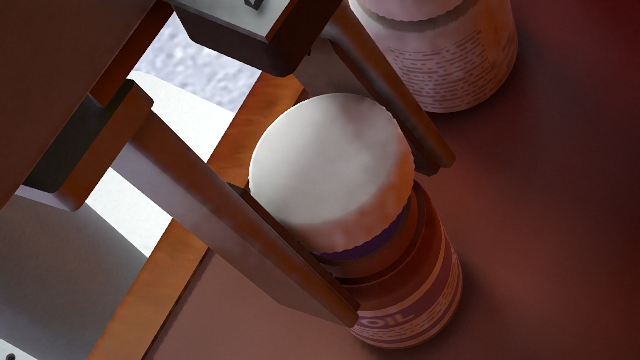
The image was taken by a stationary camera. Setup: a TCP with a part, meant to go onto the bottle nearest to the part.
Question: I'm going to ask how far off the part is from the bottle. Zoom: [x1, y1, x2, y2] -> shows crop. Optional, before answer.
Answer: [230, 60, 520, 350]
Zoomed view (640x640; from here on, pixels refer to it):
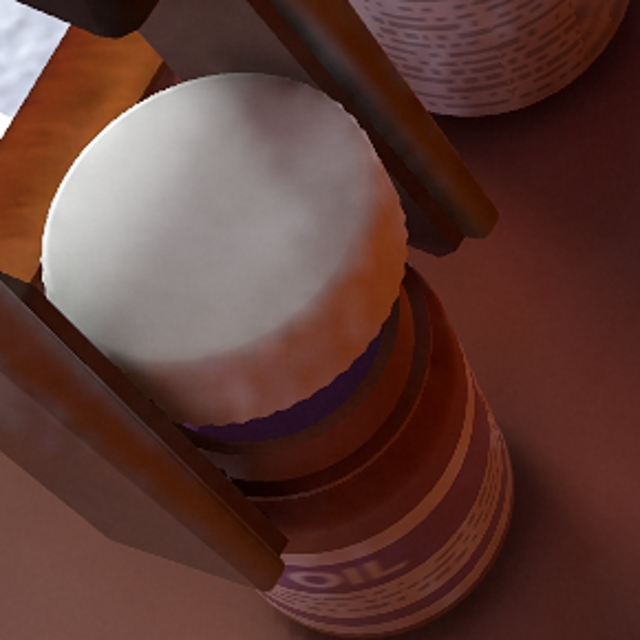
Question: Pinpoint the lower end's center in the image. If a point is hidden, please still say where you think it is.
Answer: (238, 270)
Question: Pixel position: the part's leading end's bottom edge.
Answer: (228, 425)
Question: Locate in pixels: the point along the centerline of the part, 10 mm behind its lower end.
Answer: (206, 219)
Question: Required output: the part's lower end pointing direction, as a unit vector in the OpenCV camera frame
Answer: [0.34, 0.52, 0.79]
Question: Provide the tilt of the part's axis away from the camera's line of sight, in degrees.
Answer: 38
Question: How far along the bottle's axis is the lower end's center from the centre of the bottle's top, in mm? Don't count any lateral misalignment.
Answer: 7.0 mm
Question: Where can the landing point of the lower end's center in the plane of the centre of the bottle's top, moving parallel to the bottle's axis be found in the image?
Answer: (253, 294)
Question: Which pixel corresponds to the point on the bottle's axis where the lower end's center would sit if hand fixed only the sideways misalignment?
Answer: (241, 293)
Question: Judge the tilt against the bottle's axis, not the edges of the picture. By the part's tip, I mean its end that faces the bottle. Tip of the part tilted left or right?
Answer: Right
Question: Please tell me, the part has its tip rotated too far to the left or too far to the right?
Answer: Too far to the right.
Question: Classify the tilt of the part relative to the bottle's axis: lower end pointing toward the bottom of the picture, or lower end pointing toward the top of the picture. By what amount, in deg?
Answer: 11° down
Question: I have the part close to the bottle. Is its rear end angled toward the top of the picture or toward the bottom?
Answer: Top
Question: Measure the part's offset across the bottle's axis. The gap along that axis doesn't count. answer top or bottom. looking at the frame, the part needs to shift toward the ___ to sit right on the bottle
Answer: bottom
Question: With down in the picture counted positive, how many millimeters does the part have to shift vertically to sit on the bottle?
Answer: 2.6 mm
